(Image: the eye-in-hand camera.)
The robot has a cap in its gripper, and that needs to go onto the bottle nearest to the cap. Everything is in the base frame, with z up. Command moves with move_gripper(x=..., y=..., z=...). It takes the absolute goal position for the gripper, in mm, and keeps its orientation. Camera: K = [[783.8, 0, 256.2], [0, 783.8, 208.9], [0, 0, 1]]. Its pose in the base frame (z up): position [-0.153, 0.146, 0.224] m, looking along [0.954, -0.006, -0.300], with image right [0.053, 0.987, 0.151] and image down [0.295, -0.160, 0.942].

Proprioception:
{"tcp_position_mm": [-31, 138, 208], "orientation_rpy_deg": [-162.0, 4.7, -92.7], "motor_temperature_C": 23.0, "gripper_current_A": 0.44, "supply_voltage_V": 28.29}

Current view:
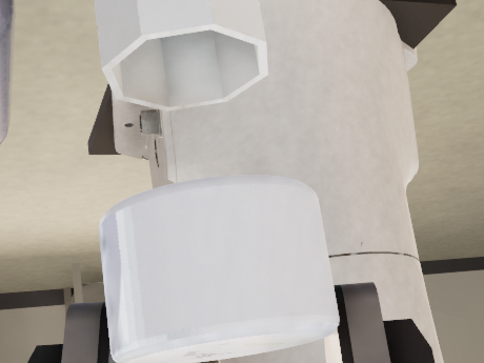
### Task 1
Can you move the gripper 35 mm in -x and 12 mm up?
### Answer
move_gripper(x=-66, y=138, z=220)

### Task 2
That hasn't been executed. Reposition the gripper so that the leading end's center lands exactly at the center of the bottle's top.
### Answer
move_gripper(x=-31, y=138, z=185)
